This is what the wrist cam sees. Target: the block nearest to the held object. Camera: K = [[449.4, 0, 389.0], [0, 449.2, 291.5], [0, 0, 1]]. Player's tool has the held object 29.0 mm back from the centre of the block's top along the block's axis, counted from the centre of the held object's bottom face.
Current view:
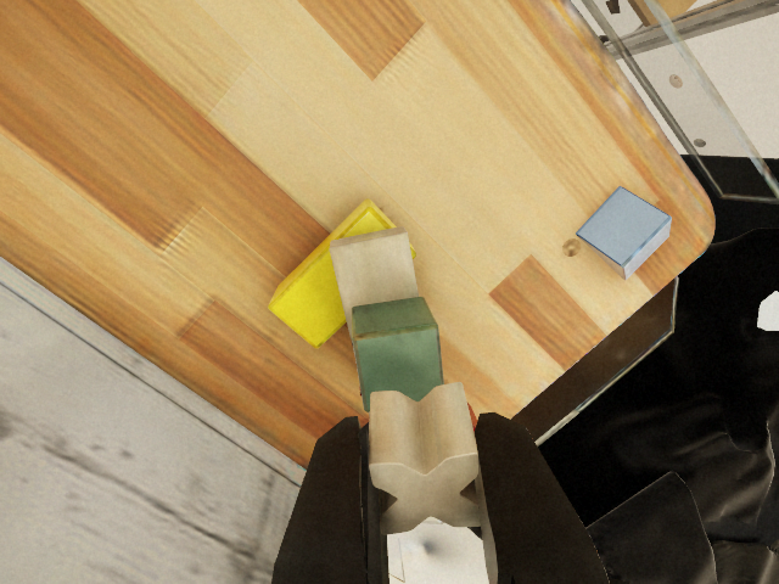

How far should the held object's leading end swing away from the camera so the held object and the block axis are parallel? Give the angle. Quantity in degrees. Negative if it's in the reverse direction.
8
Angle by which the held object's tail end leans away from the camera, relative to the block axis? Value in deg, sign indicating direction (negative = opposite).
8
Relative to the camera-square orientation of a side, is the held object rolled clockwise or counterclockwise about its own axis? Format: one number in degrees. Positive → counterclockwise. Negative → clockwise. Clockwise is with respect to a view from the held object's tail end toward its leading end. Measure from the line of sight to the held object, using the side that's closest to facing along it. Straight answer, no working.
1
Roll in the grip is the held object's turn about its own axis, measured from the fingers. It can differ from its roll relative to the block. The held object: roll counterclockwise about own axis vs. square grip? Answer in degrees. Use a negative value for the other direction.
0
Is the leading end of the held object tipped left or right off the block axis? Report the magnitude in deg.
Right, 6 degrees
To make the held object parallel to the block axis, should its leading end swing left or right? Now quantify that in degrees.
Left, 6 degrees
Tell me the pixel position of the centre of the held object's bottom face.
[420, 420]
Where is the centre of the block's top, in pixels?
[400, 370]
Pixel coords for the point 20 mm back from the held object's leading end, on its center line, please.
[426, 481]
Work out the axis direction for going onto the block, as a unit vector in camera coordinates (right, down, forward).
[-0.08, -0.32, 0.94]
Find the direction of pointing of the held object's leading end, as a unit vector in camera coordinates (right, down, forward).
[-0.01, -0.46, 0.89]
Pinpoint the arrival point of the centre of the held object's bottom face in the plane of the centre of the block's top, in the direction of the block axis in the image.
[407, 369]
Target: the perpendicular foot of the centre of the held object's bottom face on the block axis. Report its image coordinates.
[412, 421]
